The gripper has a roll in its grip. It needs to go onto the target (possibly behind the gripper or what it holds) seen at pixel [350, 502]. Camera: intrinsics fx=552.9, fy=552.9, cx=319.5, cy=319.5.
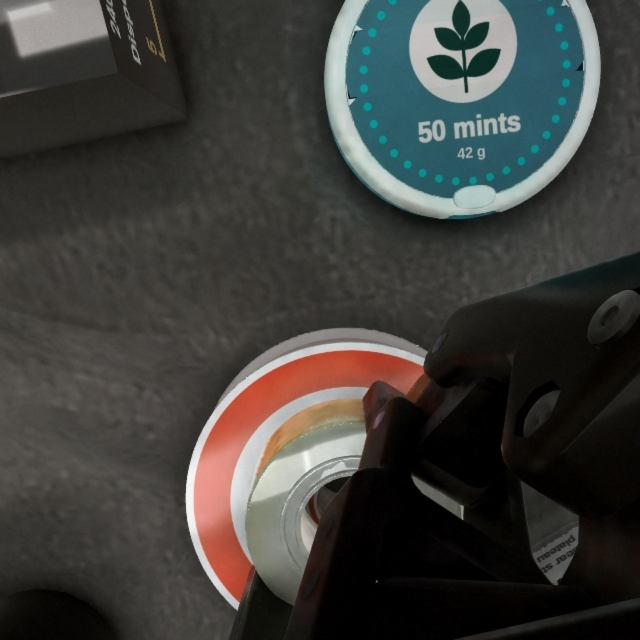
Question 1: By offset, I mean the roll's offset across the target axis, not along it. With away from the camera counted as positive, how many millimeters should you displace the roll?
8.4 mm

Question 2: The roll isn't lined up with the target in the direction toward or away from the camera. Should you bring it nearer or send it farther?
Farther

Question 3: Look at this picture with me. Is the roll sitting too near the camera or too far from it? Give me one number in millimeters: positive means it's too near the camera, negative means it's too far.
+8.4 mm

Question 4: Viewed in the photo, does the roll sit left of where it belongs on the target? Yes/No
Yes

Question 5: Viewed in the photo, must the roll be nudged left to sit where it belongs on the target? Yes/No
No
